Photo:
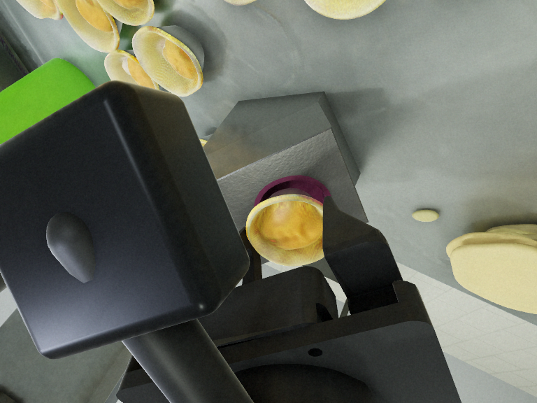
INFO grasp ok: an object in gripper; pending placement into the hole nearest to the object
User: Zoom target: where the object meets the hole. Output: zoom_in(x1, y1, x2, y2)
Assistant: zoom_in(210, 140, 360, 290)
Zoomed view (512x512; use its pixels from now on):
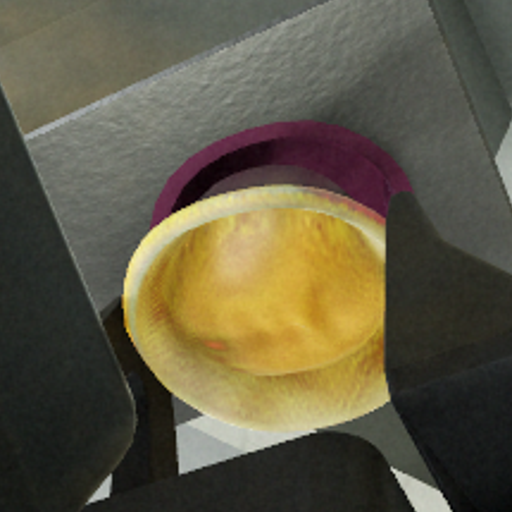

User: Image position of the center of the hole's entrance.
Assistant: x=283, y=238

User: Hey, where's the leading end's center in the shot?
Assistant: x=275, y=235

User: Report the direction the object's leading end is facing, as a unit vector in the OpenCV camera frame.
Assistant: [0.04, -0.57, 0.82]

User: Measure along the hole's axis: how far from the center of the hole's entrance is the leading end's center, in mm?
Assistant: 6.8 mm

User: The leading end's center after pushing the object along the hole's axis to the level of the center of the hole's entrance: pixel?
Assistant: x=270, y=213

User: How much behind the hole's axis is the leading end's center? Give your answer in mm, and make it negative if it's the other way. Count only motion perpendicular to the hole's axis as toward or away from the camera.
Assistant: -6.4

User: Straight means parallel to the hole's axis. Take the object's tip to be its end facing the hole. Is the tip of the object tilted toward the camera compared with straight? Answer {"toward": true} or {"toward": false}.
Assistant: {"toward": false}

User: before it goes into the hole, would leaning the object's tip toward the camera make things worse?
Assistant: no

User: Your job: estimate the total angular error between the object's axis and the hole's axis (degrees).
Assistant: 7
